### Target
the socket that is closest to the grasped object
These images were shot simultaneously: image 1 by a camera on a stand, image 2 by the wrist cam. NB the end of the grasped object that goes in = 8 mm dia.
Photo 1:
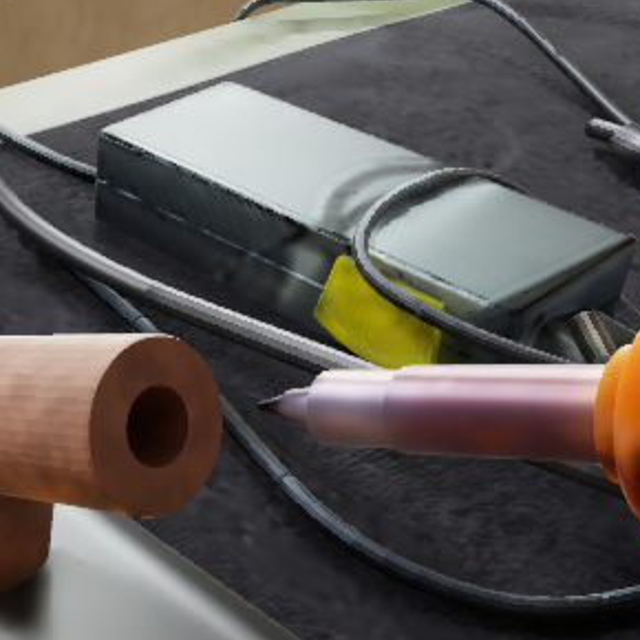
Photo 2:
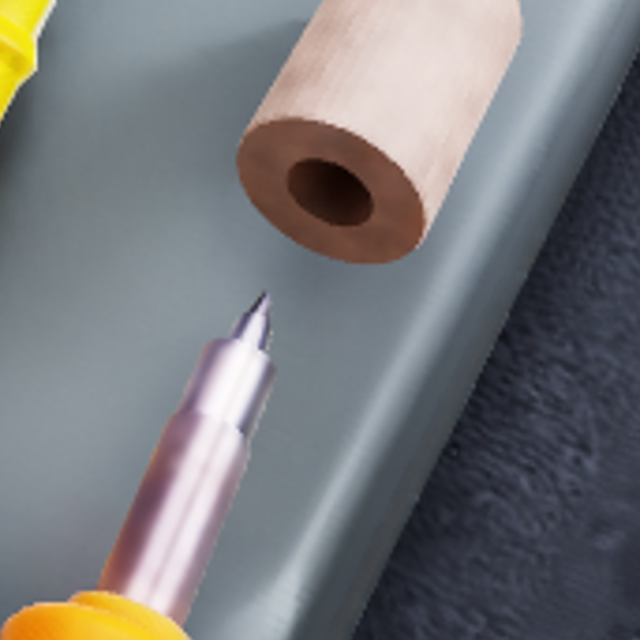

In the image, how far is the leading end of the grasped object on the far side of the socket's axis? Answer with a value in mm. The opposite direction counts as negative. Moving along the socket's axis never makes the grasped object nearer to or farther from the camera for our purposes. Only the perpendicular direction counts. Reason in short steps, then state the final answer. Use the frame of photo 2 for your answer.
Photo 2: leading end at (267, 294), socket at (329, 193)
Photo 1: leading end at (260, 406), socket at (158, 426)
Let g be the gap along the axis, d the offset away from photo 2's camera, and s the offset to the right in photo 2
s ≈ -0.6 mm
In photo 2 it looks 11.0 mm out along the axis: 0.8 g + 0.6 d = 11.0
In photo 1 it looks -2.8 mm across the axis (down is positive): 0.91 d - 0.42 s = -2.8
Solving: g = 16.3 mm, d = -3.4 mm
=> -3.4
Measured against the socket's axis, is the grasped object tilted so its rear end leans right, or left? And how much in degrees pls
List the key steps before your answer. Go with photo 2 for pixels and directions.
Leading end at (267, 294)
30 mm back along its center line: (153, 575)
If it were straight, that would be at (124, 557)
The difference has a component of 33.0 px right
At about 11.96 px/mm, that's 33.0 / 11.96 = 2.8 mm
Its rear end leans asin(2.8 / 30) = 5° that way, so its leading end points left
=> right, 5°
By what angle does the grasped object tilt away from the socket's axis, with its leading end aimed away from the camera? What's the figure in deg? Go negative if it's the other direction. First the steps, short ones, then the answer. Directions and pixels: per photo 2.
If it were straight, the grasped object would be seen about 56° from end-on
It's seen about 57° from end-on
Its rear end leans 57 - 56 = 1° away from the camera, so its leading end points towards the camera
=> -1
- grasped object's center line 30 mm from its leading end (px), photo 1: (562, 414)
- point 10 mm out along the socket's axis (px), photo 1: (224, 431)
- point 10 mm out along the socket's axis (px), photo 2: (290, 265)
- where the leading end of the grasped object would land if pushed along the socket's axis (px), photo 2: (333, 171)
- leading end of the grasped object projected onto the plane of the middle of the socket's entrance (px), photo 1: (146, 400)
